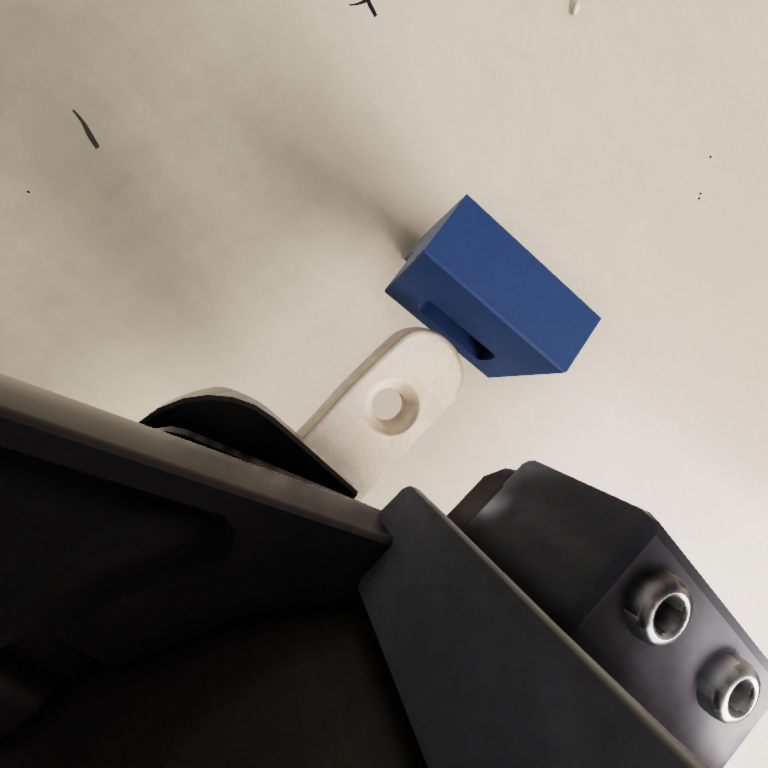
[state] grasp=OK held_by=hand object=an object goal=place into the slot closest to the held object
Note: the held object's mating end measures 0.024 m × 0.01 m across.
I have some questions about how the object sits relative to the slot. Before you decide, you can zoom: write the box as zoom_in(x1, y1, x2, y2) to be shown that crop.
zoom_in(280, 270, 570, 560)
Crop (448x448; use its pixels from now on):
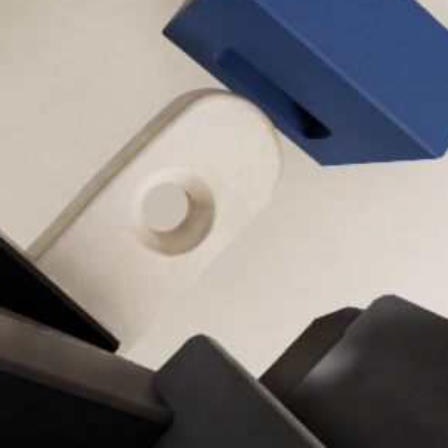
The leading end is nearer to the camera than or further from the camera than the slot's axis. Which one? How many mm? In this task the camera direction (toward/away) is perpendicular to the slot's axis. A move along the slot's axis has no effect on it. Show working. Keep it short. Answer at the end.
Leading end at (258, 112), slot at (271, 95)
Gap along the axis ≈ 4.7 mm
Pushed straight in, it lands at (273, 92)
Its miss has a component of 4.4 px nearer to the camera
Scale that way ≈ 2.02 px/mm
Offset = 4.4 / 2.02 = 2.2 mm
Answer: nearer, 2.2 mm
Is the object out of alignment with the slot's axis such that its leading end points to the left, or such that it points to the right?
right
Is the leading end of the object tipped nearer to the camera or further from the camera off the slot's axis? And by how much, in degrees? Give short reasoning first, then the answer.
If it were straight, the object would be seen about 71° from end-on
It's seen about 73° from end-on
Its rear end leans 73 - 71 = 2° further from the camera, so its leading end points nearer to the camera
Answer: nearer, 2°
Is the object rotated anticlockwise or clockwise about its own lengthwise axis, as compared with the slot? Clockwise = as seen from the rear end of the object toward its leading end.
clockwise
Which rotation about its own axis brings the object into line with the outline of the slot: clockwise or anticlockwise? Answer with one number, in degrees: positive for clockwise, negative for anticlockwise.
-8
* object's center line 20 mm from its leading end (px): (178, 193)
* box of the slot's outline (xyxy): [208, 44, 337, 140]
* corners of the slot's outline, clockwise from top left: (208, 57), (228, 44), (337, 136), (308, 140)
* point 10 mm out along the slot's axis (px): (239, 139)
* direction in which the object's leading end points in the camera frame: [0.70, -0.70, 0.11]
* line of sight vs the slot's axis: 70°
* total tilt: 9°
